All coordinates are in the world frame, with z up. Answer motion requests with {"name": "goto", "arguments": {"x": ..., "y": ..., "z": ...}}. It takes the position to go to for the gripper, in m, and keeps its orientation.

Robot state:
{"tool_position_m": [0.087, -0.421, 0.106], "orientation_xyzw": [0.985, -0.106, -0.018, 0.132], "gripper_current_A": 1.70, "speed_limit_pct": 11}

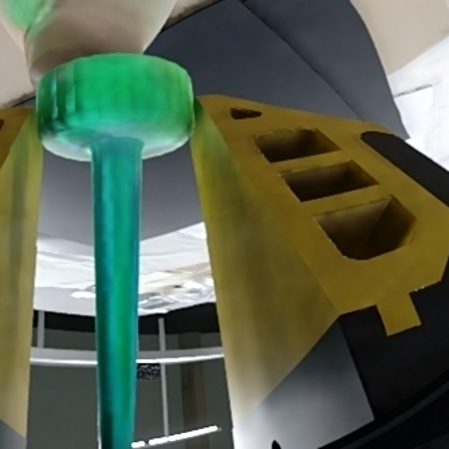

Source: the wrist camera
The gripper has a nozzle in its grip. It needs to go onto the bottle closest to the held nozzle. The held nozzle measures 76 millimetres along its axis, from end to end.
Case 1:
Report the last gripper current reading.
1.70 A
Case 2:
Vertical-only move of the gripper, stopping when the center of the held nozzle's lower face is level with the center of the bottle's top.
{"name": "goto", "arguments": {"x": 0.087, "y": -0.421, "z": 0.102}}
